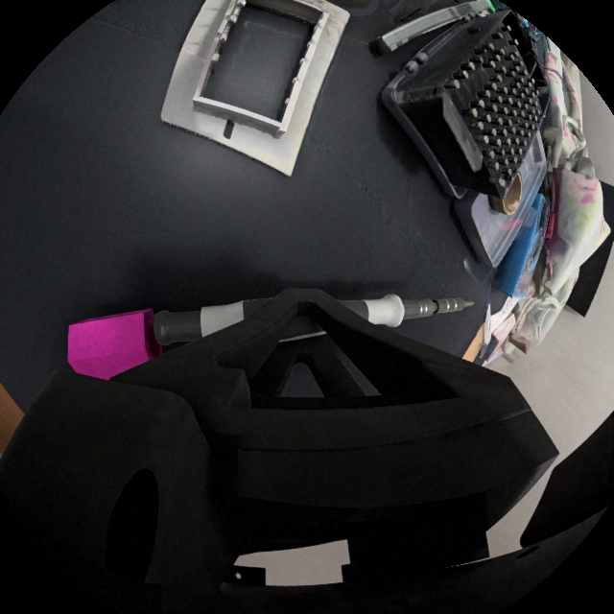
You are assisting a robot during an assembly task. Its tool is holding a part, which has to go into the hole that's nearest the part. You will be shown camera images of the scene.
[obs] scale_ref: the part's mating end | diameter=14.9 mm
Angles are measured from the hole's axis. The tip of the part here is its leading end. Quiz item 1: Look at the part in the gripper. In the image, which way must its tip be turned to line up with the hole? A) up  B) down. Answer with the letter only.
B

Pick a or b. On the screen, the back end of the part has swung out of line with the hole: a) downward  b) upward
a

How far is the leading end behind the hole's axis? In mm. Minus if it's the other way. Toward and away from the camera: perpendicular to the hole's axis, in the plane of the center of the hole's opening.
-7.5

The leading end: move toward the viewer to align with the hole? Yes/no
No

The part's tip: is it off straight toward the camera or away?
Away, by 5°.

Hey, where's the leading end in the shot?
(158, 328)

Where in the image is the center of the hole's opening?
(153, 340)

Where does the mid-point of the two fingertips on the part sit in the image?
(301, 312)

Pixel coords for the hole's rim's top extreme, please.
(150, 320)

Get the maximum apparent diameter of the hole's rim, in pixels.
41

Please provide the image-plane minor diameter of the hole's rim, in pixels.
11

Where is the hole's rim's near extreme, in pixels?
(148, 342)

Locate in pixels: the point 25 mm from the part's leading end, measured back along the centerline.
(220, 324)

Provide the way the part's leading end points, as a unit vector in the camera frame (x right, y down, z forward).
[-0.96, 0.07, -0.26]

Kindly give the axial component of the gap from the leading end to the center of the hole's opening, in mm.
4.9

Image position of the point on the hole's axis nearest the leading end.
(164, 339)

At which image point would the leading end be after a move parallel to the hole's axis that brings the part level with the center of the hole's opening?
(147, 329)

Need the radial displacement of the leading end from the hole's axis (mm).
8.8
